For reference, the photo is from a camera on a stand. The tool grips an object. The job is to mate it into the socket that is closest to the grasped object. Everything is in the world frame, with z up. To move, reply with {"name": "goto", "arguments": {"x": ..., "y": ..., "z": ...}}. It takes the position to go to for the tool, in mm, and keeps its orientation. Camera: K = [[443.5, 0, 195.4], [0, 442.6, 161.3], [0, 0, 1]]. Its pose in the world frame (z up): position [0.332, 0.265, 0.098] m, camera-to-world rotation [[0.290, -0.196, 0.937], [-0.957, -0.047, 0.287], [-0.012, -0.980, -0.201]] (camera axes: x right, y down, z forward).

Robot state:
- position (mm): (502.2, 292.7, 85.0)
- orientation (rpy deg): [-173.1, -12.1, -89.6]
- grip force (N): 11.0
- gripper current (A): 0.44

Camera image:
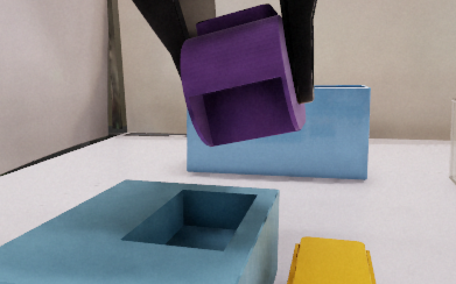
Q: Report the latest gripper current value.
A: 0.44 A
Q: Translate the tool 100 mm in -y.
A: {"name": "goto", "arguments": {"x": 502.2, "y": 192.7, "z": 85.0}}
